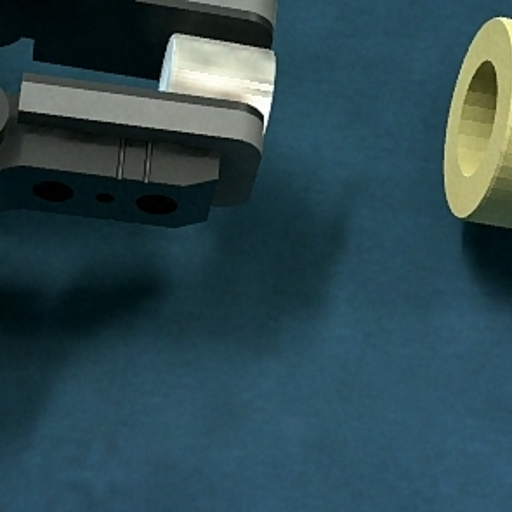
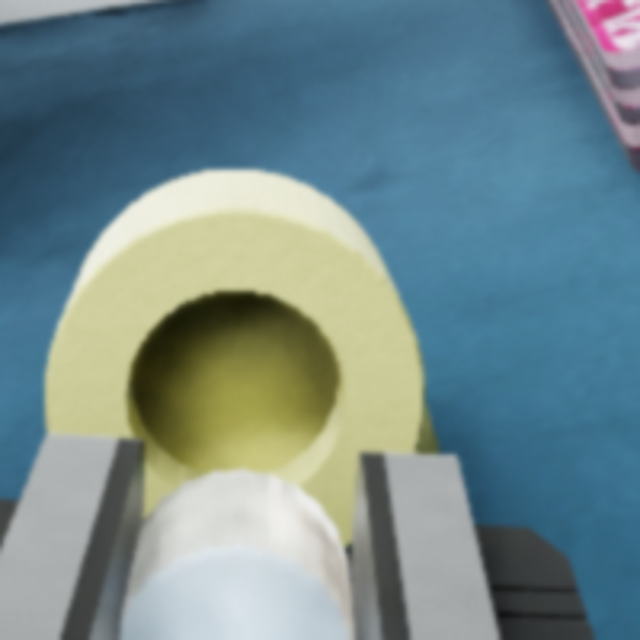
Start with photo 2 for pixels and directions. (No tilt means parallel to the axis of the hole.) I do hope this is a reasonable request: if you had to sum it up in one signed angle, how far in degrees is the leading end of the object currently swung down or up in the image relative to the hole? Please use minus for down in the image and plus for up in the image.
+2°

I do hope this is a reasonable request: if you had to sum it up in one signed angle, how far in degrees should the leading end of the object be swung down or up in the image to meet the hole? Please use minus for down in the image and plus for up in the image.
-2°

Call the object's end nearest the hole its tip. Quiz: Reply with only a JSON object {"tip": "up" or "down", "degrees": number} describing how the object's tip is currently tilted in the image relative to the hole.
{"tip": "up", "degrees": 2}

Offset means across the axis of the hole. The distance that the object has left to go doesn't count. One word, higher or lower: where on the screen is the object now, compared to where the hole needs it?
lower

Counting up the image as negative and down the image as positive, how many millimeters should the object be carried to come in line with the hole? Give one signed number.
-5.4 mm

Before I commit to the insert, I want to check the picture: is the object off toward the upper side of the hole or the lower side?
It's off toward the lower side in the picture.
